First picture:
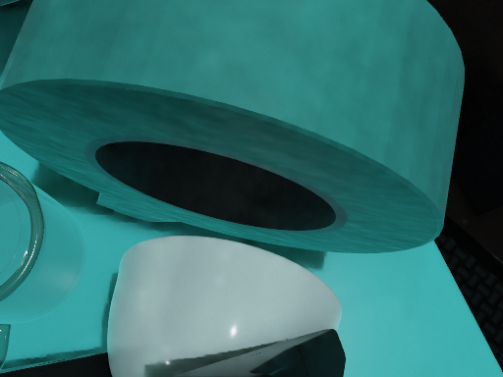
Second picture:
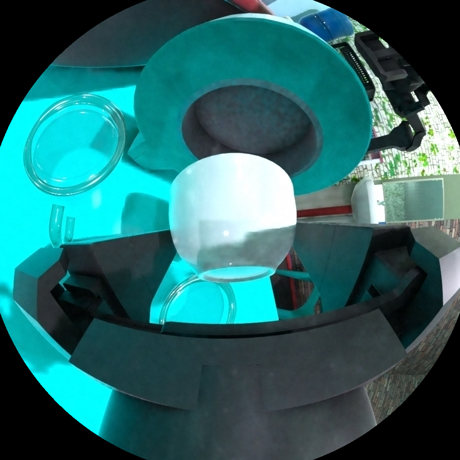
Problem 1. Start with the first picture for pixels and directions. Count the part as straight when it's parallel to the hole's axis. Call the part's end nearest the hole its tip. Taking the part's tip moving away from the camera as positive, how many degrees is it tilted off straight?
19°
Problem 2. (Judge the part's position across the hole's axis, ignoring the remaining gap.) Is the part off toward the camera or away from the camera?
away from the camera
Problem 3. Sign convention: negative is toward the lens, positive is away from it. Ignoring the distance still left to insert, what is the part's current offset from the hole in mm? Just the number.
20.2
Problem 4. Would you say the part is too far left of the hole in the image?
No
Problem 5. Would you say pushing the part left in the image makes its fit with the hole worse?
No
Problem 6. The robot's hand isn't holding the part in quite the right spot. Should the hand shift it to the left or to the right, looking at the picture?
It should shift it to the left.
